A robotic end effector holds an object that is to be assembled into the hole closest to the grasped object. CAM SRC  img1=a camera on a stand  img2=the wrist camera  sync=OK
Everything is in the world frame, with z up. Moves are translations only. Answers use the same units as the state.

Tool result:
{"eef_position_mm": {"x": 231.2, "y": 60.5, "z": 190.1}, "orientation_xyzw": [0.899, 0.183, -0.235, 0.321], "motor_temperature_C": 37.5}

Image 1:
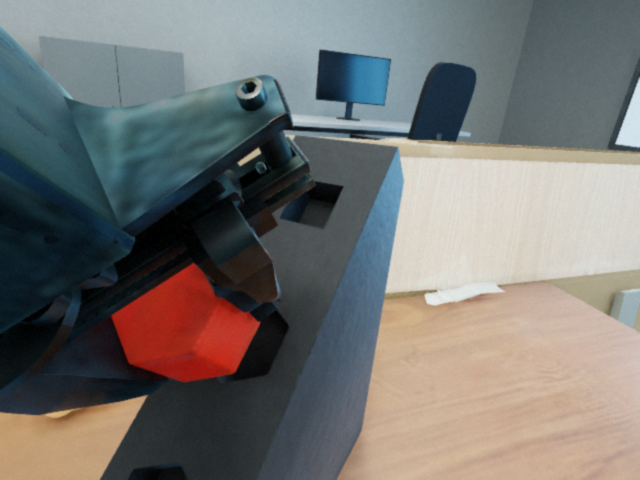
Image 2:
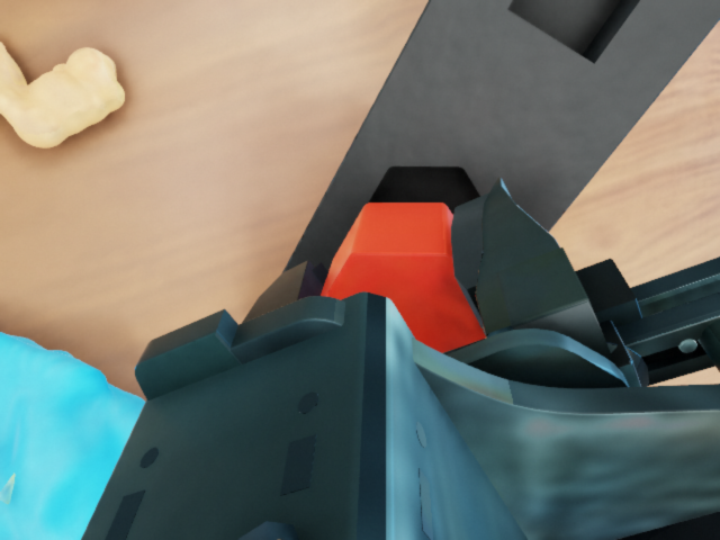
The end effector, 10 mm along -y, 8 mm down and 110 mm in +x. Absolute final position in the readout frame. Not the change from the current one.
{"x": 341.2, "y": 50.5, "z": 182.1}
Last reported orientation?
[0.899, 0.183, -0.235, 0.321]
